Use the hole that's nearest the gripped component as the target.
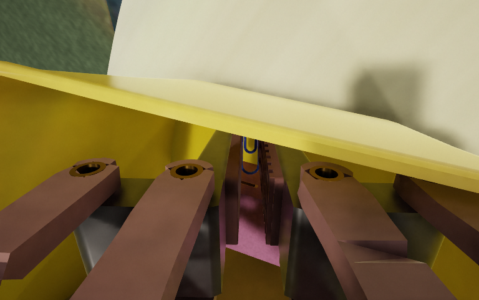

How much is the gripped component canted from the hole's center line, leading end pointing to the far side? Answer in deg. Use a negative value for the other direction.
-11

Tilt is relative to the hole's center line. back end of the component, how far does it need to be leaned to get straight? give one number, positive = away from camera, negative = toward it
-11°

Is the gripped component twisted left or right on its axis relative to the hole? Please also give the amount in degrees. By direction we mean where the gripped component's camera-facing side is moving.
right, 11 deg

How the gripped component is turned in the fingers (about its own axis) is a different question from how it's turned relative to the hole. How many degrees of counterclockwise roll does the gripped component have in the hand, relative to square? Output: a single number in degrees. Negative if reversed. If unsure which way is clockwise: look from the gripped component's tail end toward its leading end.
-4

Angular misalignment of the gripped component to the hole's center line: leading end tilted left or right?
right
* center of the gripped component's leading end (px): x=249, y=174
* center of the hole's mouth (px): x=244, y=182
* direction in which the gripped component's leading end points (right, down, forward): [-0.01, 0.99, 0.10]
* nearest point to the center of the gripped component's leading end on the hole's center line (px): x=246, y=173
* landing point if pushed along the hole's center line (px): x=248, y=183
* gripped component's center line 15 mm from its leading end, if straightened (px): x=256, y=142
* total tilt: 15 deg
